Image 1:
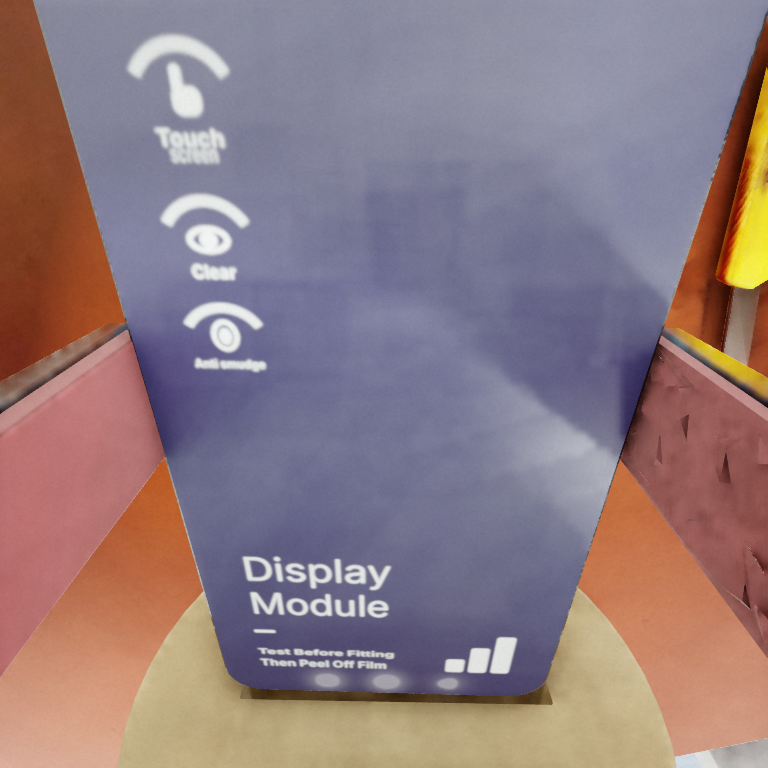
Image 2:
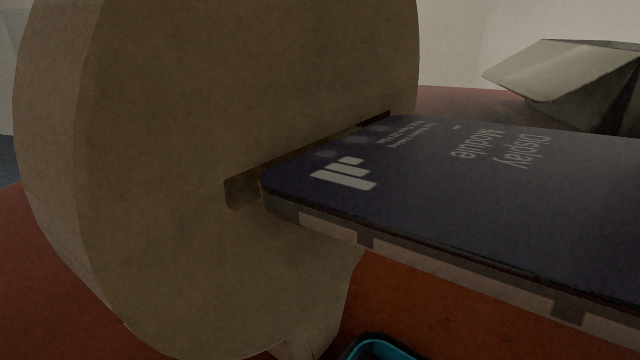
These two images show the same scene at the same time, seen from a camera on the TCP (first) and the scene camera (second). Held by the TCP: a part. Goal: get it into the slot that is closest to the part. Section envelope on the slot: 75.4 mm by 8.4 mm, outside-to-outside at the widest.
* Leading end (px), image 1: (385, 678)
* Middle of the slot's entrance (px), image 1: (395, 684)
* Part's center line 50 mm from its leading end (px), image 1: (388, 539)
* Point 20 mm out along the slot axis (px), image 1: (397, 631)
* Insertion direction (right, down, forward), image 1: [-0.01, 0.89, 0.46]
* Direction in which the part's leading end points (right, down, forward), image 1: [-0.01, 0.85, 0.53]
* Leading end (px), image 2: (341, 148)
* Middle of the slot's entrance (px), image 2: (330, 148)
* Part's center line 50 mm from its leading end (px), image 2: (543, 187)
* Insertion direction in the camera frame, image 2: [-0.80, -0.28, 0.53]
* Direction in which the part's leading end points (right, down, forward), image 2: [-0.80, -0.21, 0.56]
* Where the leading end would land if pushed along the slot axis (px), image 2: (335, 146)
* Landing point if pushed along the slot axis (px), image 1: (385, 684)
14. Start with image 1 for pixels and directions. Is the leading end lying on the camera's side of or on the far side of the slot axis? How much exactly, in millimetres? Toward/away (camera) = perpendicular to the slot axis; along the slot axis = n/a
0.0 mm
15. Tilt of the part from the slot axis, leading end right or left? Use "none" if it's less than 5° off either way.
none
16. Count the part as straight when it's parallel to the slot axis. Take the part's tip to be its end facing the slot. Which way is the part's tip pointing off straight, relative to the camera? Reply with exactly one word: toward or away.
away
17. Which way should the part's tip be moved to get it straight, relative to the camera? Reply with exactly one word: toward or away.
toward
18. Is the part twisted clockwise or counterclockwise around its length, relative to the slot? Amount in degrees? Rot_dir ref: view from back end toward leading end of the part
0°
